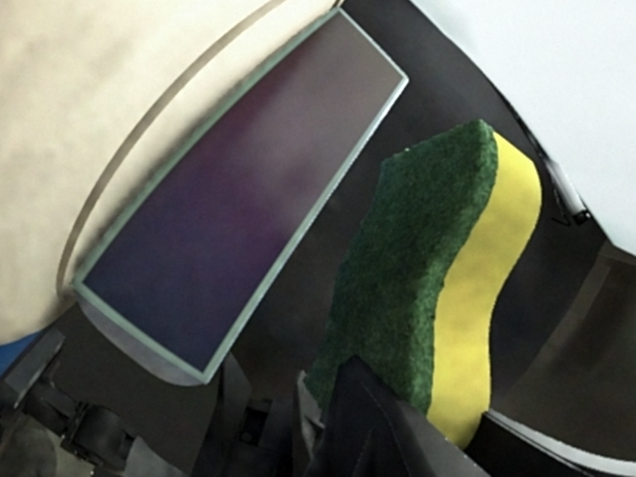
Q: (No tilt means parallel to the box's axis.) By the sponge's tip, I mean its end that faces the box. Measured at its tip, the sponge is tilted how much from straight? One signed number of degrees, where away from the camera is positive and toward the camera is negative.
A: +2°
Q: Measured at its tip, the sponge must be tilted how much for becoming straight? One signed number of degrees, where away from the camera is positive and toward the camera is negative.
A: -2°
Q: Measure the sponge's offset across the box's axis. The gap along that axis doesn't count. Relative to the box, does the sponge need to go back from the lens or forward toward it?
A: Back from the lens, 18.9 mm.
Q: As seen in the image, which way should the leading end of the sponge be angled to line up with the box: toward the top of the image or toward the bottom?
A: top
